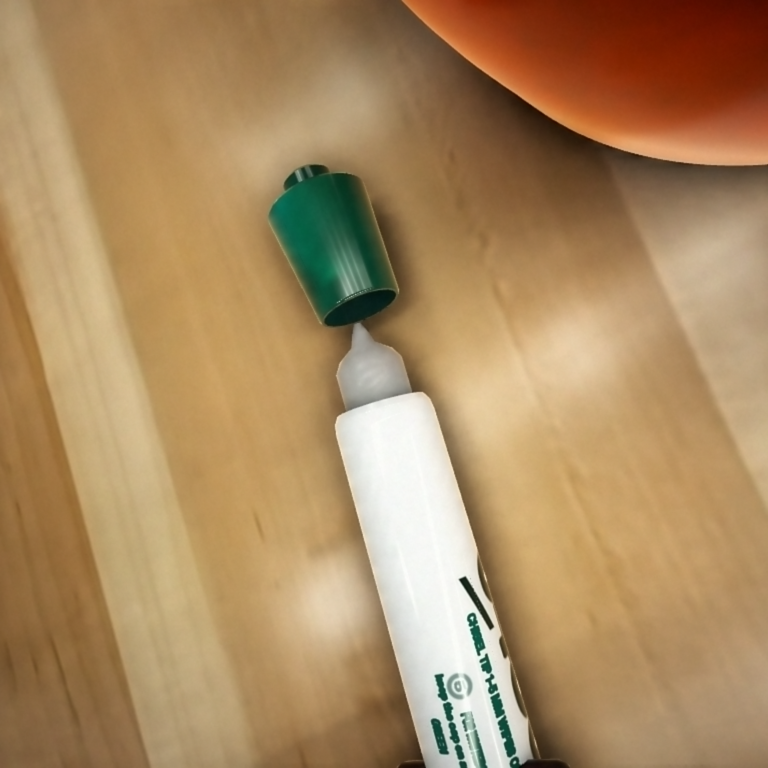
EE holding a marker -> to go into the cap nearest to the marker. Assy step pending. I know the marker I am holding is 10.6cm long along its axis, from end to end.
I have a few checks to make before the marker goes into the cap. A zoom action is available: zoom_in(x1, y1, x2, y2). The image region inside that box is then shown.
zoom_in(180, 210, 580, 610)
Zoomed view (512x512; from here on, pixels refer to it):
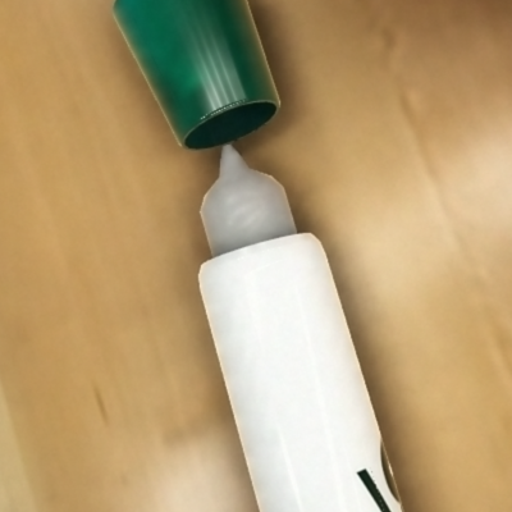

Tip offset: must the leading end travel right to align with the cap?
Yes

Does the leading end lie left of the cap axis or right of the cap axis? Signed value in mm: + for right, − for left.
-1.6

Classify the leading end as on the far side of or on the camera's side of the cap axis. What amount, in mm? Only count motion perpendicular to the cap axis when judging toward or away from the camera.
Camera's side, 2.2 mm

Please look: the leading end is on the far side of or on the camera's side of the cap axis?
Camera's side

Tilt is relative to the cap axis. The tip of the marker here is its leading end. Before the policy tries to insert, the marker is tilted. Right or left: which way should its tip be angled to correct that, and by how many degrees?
Left, 6.3 degrees

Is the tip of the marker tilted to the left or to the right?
The tip is tilted to the right.

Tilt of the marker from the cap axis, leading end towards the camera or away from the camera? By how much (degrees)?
Towards, 2.1 deg

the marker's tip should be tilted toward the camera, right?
no
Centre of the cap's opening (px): (231,126)
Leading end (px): (226,145)
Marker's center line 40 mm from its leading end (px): (310,434)
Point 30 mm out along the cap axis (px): (314,325)
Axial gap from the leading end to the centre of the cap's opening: 3.0 mm
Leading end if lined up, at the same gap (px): (239,145)
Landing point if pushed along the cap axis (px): (218,126)
